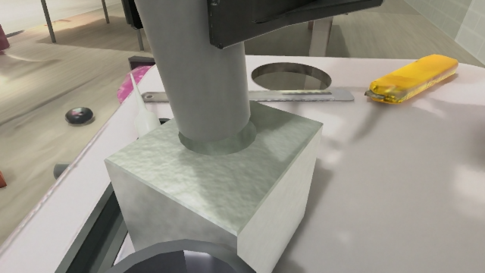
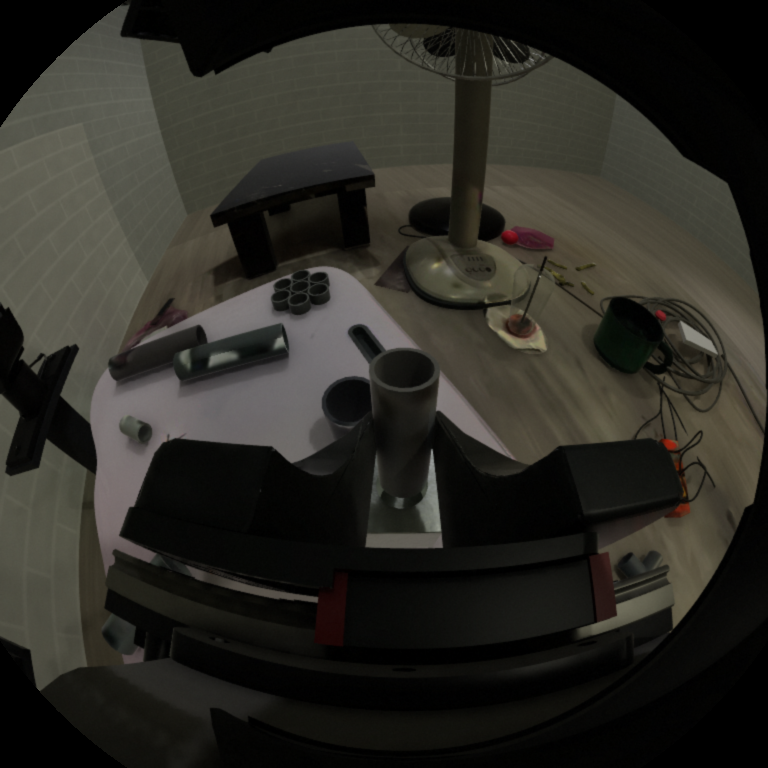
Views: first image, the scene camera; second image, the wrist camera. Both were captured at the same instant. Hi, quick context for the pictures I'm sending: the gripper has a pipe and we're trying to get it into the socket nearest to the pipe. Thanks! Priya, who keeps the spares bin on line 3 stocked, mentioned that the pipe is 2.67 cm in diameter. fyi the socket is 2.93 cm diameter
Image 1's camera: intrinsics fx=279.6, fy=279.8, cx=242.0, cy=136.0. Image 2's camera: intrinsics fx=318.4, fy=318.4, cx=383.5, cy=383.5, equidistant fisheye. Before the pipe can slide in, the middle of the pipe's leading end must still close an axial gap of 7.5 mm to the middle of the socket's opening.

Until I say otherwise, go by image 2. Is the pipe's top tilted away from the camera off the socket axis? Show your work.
If it were straight, the pipe would be seen about 21° from end-on
It's seen about 32° from end-on
Its top leans 32 - 21 = 11° away from the camera, so its lower end points toward the camera
Answer: yes
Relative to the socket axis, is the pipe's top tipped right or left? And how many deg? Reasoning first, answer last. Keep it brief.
Lower end at (403, 476)
50 mm back along its center line: (404, 414)
If it were straight, that would be at (404, 433)
The difference has a component of 0.8 px left
At about 2.37 px/mm, that's 0.8 / 2.37 = 0.3 mm
Its top leans asin(0.3 / 50) = 0° that way
Answer: 0°
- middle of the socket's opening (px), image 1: (217, 131)
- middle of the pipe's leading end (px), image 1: (213, 115)
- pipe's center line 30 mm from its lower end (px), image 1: (196, 35)
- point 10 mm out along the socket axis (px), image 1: (217, 108)
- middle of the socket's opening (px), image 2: (402, 483)
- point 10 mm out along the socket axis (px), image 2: (402, 477)
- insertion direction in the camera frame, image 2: [0.04, 0.61, 0.79]
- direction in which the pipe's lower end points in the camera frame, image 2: [0.04, 0.75, 0.66]
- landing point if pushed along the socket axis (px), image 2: (403, 481)
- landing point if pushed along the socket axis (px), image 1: (214, 132)
